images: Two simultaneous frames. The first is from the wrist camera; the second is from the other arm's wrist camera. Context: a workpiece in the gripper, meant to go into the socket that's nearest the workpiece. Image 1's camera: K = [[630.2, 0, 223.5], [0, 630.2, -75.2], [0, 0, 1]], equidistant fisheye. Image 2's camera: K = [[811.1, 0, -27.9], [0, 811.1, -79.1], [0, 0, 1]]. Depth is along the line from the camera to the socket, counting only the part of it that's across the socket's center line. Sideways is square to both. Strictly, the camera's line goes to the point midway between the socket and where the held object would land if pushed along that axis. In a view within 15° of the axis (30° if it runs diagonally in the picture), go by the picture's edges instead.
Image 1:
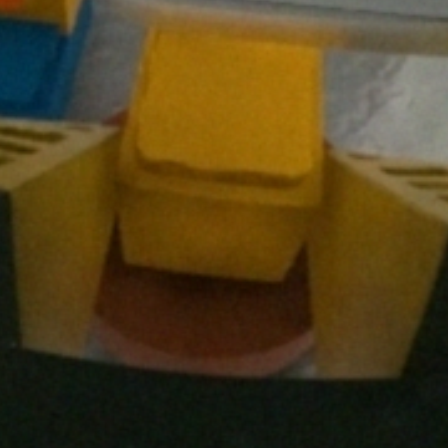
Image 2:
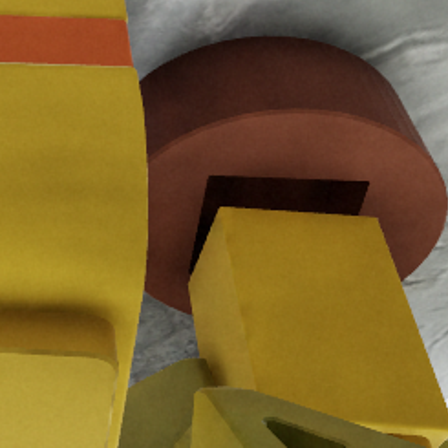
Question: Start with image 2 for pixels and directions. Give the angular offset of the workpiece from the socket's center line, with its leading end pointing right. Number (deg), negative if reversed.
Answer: 2

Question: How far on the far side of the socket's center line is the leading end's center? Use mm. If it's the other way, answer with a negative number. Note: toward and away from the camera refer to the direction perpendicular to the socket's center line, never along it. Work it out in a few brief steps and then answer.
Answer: Image 2: leading end at (277, 252), socket at (274, 230)
Image 1: leading end at (211, 205), socket at (211, 207)
Let g be the gap along the axis, d the offset away from image 2's camera, and s the offset to the right in image 2
s ≈ -0.8 mm
In image 2 it looks 4.4 mm out along the axis: 0.8 g + 0.6 d = 4.4
In image 1 it looks 0.5 mm out along the axis: 0.51 g - 0.78 d + 0.36 s = 0.5
Solving: g = 4.2 mm, d = 1.7 mm
Answer: 1.7

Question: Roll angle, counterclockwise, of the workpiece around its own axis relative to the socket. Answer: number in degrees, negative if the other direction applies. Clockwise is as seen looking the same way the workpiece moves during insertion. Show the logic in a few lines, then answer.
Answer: Across its leading end, its midline runs from (202, 247) to (351, 258)
Matched to the socket, that would run from (201, 250) to (353, 255)
So it's rolled about 3° clockwise
Answer: -3

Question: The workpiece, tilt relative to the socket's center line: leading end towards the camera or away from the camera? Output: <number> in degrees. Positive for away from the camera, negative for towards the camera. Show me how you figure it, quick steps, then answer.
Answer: If it were straight, the workpiece would be seen about 55° from end-on
It's seen about 61° from end-on
Its back end leans 61 - 55 = 6° away from the camera, so its leading end points towards the camera
Answer: -6

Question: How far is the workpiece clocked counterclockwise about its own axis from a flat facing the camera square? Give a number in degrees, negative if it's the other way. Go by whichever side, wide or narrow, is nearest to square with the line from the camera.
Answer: -22
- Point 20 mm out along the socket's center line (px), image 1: (218, 157)
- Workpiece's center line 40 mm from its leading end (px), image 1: (228, 106)
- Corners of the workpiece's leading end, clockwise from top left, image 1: (149, 133), (288, 151), (281, 282), (124, 263)
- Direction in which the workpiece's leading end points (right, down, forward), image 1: [-0.08, 0.76, 0.65]
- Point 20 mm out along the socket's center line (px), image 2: (300, 317)
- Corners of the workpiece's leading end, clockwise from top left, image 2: (219, 206), (378, 216), (328, 294), (187, 285)
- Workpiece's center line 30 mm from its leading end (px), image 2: (316, 406)
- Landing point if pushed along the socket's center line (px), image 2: (272, 236)
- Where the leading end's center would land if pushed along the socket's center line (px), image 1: (210, 215)

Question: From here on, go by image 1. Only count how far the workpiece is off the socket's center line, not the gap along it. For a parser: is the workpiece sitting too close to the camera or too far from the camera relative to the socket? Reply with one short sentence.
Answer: It is too close to the camera.

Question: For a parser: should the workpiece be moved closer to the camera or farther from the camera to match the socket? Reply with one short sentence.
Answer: It should be moved farther from the camera.
